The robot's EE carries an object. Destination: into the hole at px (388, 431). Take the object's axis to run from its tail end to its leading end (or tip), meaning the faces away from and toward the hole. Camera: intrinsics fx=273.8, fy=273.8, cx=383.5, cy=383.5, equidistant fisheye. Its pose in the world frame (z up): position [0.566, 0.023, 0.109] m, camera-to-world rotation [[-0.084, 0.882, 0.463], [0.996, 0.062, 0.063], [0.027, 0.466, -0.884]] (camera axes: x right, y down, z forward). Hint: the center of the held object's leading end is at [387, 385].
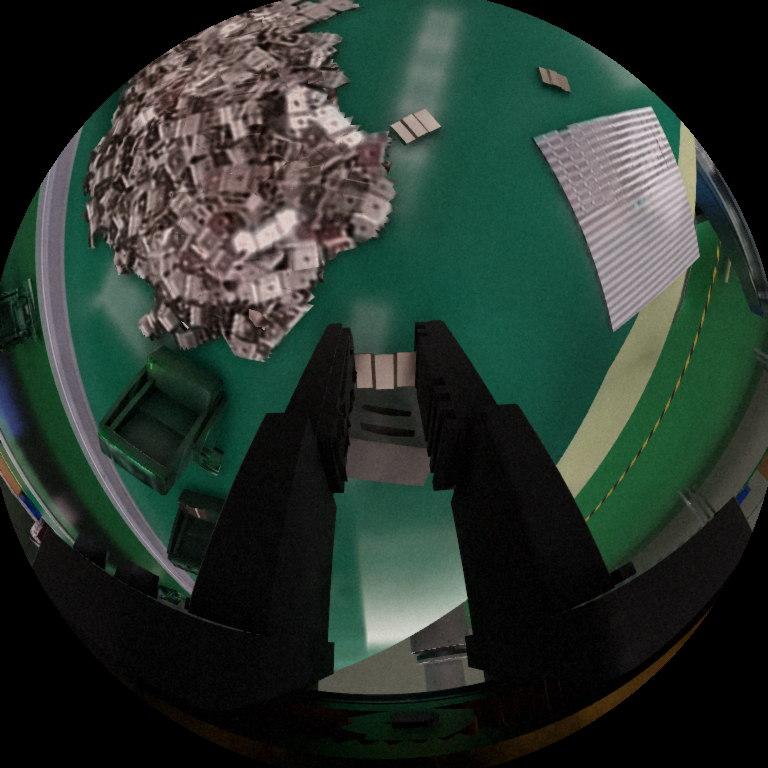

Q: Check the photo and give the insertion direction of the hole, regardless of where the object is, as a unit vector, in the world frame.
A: [0.99, -0.12, 0.00]
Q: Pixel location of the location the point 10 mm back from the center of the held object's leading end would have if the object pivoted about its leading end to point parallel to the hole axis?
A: [395, 351]
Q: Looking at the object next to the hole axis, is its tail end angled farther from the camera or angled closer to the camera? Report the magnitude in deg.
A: Closer, 8°
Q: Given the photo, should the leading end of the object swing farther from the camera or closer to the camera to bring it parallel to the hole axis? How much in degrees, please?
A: Closer, 8°
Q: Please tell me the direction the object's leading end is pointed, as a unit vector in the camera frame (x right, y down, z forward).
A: [0.03, 0.83, 0.55]
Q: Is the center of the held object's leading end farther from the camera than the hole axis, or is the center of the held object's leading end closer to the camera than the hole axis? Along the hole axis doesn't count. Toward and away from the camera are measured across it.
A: Closer
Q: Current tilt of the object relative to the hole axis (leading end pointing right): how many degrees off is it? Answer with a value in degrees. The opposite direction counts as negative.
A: 12
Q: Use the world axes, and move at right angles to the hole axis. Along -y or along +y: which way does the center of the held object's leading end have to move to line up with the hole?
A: +y
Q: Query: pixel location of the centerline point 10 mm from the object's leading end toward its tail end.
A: [386, 352]
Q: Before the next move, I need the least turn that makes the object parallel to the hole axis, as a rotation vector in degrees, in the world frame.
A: [-1, -6, -13]
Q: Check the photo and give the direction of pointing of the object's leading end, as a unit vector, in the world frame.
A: [0.99, 0.11, -0.10]
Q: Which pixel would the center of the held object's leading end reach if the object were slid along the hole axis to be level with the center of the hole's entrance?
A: [374, 441]
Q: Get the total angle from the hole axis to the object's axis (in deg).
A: 15°
